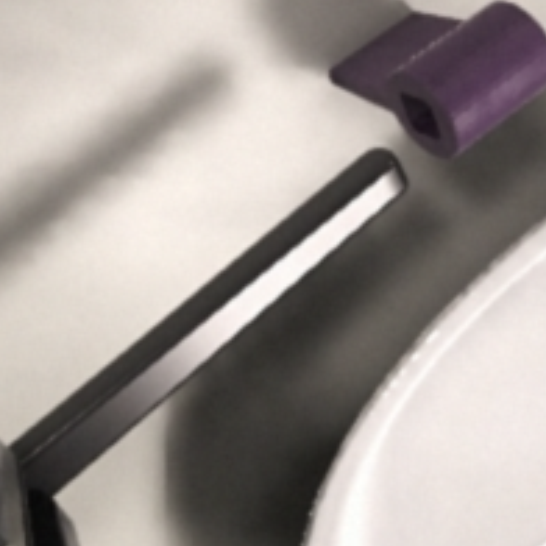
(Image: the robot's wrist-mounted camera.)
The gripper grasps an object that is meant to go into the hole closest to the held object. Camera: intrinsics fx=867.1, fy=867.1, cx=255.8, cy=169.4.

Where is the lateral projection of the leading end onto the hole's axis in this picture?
[380, 145]

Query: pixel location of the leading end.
[396, 162]

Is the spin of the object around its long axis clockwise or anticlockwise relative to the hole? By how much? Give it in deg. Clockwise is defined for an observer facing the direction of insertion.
Hard to tell from this view: somewhere between 1 deg clockwise and 27 deg anticlockwise. I'd look again from closer, or from another side.

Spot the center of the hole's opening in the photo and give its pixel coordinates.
[420, 116]

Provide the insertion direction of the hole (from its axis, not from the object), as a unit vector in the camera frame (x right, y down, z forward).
[0.79, -0.56, 0.25]

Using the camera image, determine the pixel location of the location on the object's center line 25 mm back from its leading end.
[305, 237]

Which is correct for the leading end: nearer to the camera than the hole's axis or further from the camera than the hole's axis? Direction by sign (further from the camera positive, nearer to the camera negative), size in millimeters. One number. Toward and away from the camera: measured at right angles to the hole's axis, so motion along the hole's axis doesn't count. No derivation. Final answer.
-1.5

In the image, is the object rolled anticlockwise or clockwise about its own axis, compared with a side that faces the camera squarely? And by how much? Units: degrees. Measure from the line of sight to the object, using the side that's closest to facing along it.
Hard to tell from this view: somewhere between 49 deg clockwise and 21 deg clockwise. I'd look again from closer, or from another side.

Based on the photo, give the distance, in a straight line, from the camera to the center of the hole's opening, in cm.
18.8 cm

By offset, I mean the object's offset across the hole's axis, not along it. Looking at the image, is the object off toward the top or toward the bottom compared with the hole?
It's off toward the bottom of the image.

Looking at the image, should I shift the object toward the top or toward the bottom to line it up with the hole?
Shift it toward the top of the image.

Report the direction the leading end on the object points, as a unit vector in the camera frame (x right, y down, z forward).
[0.76, -0.61, 0.21]

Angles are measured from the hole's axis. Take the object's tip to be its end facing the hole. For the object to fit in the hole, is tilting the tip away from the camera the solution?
Yes

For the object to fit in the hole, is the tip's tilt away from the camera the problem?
No

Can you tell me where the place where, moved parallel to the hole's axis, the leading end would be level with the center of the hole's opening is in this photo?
[436, 132]

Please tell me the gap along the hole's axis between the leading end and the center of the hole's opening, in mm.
11.3

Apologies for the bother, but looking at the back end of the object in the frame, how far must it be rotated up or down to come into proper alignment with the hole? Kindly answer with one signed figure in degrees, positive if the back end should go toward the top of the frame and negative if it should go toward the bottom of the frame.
+3°

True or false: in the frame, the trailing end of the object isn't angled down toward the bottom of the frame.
False
